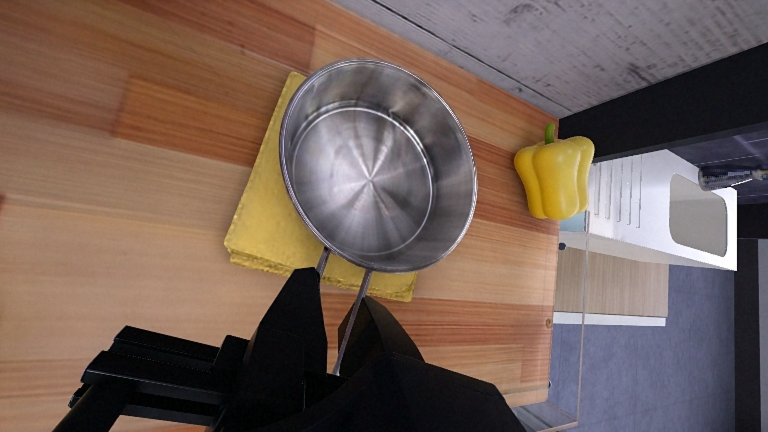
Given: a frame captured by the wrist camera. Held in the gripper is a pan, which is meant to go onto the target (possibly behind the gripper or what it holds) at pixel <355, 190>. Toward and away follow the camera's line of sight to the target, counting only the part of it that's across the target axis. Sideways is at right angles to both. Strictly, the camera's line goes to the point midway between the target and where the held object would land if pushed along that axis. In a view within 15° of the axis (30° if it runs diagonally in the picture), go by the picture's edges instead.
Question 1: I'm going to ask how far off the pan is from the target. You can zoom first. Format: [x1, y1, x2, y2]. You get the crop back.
[170, 0, 550, 380]
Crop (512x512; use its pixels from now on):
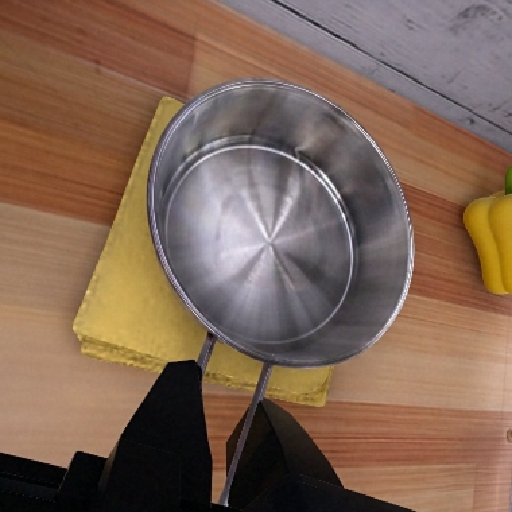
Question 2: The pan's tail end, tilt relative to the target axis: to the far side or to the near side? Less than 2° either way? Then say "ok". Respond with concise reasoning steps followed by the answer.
Leading end at (269,242)
30 mm back along its center line: (305,217)
If it were straight, that would be at (302,226)
The difference has a component of 7.7 px to the far side
At about 2.59 px/mm, that's 7.7 / 2.59 = 3.0 mm
Its tail end leans asin(3.0 / 30) = 6° that way, so its leading end points to the near side
So: Far side
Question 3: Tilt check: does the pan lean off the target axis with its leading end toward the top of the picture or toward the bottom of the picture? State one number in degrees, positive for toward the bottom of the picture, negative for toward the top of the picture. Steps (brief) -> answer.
Leading end at (269,242)
30 mm back along its center line: (305,217)
If it were straight, that would be at (302,226)
The difference has a component of 7.3 px toward the top of the picture
At about 3.0 px/mm, that's 7.3 / 3.0 = 2.4 mm
Its tail end leans asin(2.4 / 30) = 5° that way, so its leading end points toward the bottom of the picture
So: 5
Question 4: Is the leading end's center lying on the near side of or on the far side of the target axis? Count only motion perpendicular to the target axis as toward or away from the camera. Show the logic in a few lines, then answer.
Leading end at (269,242), target at (249,257)
Gap along the axis ≈ 8.8 mm
Pushed straight on, it lands at (262,245)
Its miss has a component of 16.0 px to the far side
Scale that way ≈ 2.16 px/mm
Offset = 16.0 / 2.16 = 7.4 mm
So: Far side
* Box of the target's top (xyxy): [65, 88, 375, 400]
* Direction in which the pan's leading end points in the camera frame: [-0.46, 0.16, 0.88]
